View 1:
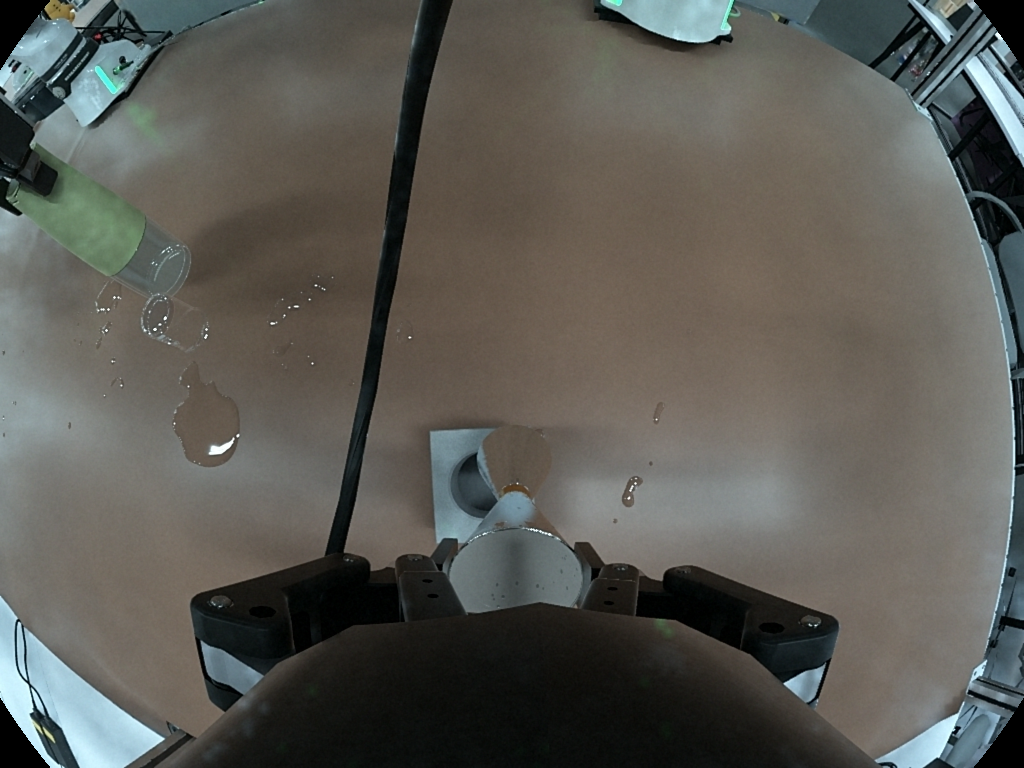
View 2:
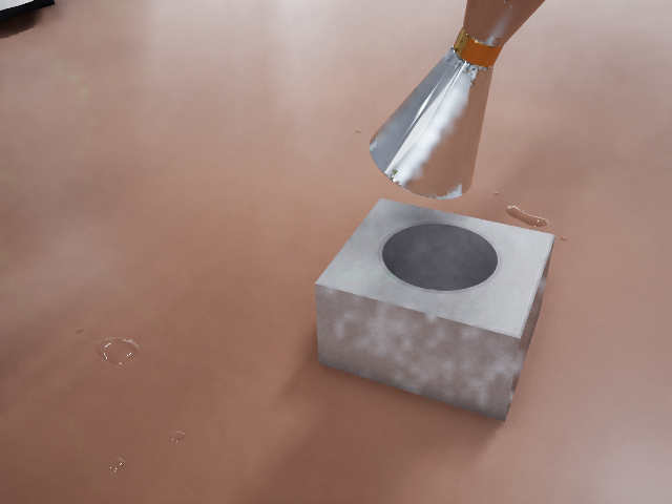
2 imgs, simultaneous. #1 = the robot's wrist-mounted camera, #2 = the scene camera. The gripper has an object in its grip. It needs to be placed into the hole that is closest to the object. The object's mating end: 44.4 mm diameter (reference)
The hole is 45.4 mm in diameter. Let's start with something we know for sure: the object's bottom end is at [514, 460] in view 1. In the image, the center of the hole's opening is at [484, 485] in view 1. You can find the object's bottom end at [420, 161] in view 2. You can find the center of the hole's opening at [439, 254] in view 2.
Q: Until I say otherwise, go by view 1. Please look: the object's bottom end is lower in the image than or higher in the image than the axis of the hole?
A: Higher

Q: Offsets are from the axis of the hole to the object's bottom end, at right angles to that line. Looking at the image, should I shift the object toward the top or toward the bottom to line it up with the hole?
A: Shift it toward the bottom of the image.

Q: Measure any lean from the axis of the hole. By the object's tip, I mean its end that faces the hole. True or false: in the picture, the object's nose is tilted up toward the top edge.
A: True

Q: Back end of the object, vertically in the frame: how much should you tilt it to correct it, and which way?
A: 21°, up
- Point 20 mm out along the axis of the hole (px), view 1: [482, 487]
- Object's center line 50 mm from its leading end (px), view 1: [514, 498]
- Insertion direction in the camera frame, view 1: [0.00, 0.16, 0.99]
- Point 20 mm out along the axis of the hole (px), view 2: [442, 212]
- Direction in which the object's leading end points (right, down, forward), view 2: [-0.29, 0.67, 0.68]
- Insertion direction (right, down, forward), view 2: [0.02, 0.81, 0.58]
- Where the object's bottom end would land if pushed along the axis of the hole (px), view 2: [417, 220]
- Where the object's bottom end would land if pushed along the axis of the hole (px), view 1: [514, 459]
